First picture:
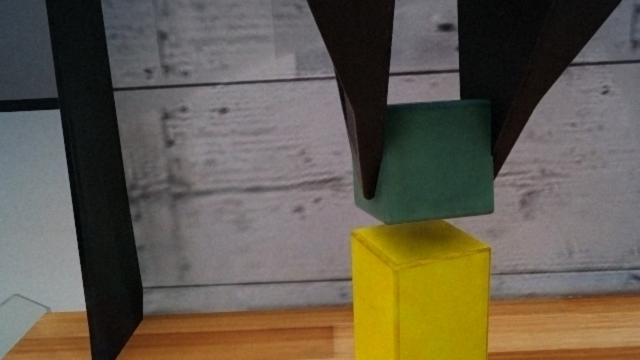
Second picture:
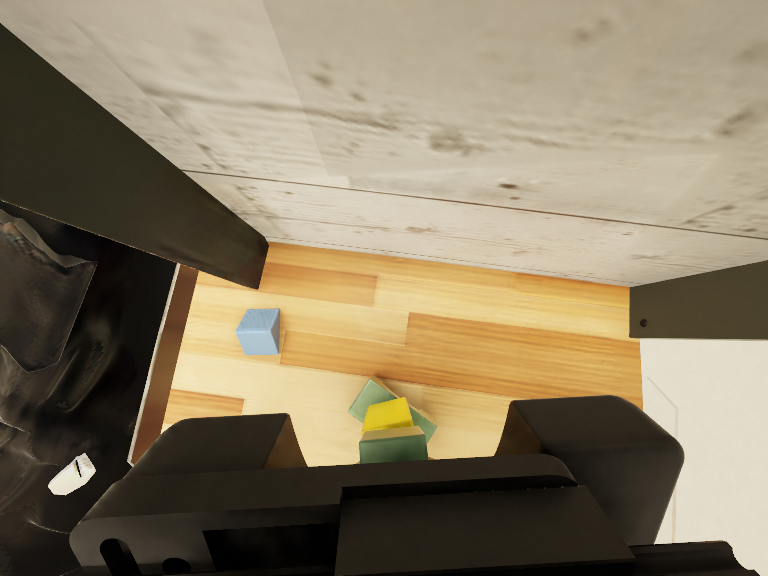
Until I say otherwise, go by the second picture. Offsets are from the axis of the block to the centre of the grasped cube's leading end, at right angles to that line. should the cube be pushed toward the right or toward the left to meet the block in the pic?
toward the left
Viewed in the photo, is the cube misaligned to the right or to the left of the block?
Right
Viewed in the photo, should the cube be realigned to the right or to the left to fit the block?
Left
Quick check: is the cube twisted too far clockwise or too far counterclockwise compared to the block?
clockwise
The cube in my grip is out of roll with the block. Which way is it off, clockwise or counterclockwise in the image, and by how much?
Clockwise, by 8°.
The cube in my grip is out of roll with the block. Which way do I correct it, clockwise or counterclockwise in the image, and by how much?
Counterclockwise, by 8°.
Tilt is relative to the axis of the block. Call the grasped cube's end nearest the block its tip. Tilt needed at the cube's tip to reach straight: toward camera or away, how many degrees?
Toward, 9°
